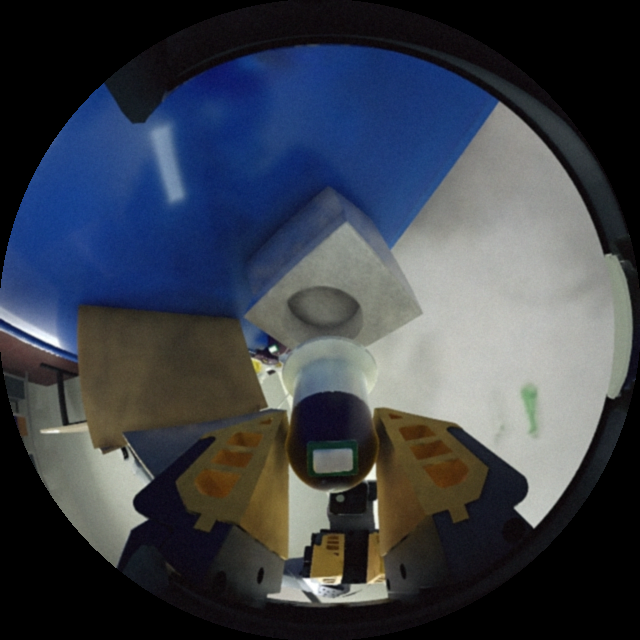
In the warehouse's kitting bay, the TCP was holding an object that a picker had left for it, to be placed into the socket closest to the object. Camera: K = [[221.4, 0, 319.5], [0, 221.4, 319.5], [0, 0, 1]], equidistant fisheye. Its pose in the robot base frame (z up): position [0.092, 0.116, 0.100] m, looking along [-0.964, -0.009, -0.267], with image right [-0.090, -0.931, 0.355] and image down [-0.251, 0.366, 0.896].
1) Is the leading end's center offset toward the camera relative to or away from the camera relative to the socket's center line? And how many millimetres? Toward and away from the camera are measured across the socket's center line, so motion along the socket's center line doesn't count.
Away, 7.3 mm
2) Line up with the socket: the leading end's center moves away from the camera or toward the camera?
Toward
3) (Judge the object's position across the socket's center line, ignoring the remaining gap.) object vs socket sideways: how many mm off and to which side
5.9 mm, right
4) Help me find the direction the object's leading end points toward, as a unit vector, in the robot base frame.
[-0.76, -0.18, -0.62]
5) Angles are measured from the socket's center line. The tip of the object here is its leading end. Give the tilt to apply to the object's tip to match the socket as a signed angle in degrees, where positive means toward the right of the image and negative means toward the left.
+2°
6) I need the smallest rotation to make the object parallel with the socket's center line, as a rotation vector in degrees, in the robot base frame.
[-3, -14, 8]
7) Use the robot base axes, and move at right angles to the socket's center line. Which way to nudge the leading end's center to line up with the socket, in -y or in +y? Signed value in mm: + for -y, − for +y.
-3.3
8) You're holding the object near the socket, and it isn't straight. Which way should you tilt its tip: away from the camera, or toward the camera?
toward
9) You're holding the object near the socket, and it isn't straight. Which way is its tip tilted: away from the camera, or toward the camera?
away
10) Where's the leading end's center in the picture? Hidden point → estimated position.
(329, 376)
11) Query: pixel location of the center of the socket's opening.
(321, 321)
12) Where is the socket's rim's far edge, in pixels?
(321, 348)
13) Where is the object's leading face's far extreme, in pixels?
(327, 407)
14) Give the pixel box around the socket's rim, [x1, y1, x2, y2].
[280, 285, 363, 348]
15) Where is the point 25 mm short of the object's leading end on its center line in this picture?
(331, 413)
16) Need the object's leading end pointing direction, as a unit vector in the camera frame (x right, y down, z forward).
[0.01, -0.43, 0.90]
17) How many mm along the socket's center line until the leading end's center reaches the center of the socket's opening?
33.5 mm
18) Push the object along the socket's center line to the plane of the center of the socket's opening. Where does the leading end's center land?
(331, 330)
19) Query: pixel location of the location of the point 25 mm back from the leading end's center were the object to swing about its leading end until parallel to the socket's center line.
(328, 421)
